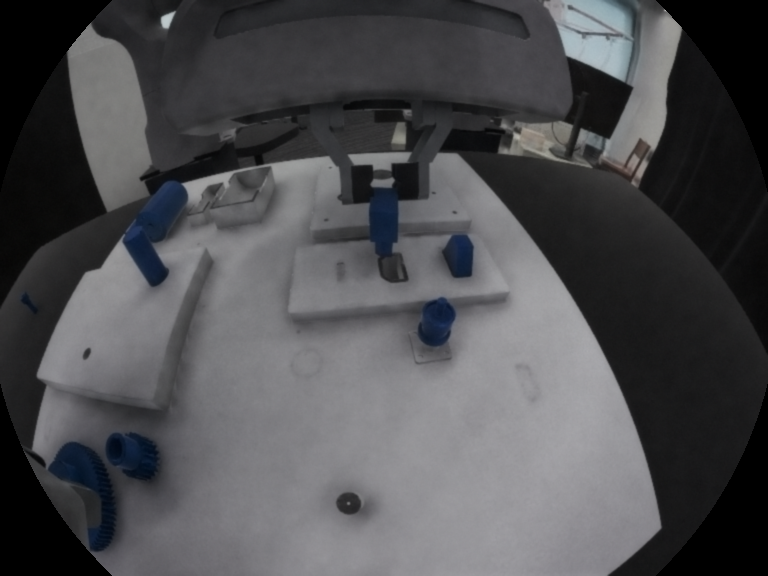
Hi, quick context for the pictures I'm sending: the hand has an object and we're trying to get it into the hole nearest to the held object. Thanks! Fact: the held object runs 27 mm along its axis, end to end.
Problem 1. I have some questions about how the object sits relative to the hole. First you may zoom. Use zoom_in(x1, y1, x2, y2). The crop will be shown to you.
zoom_in(330, 190, 450, 310)
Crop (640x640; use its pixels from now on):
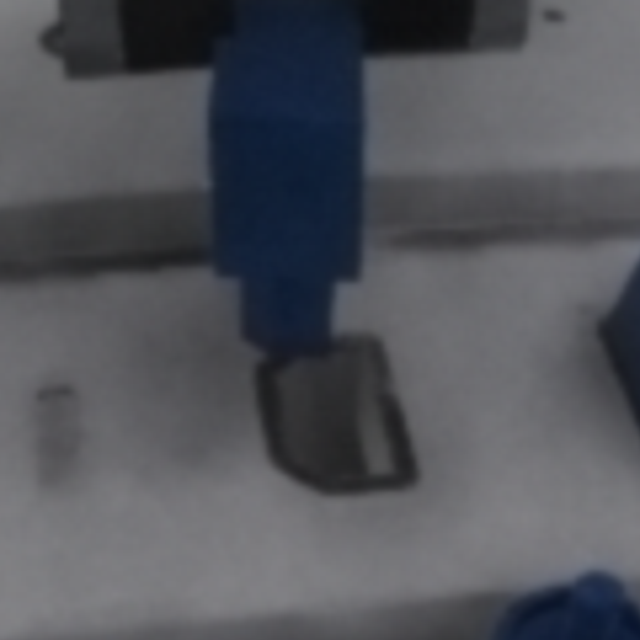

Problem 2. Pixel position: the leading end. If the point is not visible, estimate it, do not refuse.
(285, 293)

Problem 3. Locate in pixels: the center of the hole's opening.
(330, 409)

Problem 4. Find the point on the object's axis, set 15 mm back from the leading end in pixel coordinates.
(291, 165)

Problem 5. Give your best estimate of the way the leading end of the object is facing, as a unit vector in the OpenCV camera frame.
[-0.03, 0.64, 0.77]

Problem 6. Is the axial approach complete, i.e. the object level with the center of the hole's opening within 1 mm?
No

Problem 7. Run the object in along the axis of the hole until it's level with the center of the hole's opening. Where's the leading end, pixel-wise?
(283, 408)

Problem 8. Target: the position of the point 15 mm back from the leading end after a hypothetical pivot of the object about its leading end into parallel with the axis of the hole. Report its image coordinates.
(288, 162)

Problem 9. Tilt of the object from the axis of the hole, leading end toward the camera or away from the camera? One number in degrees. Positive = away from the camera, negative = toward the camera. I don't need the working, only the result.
2
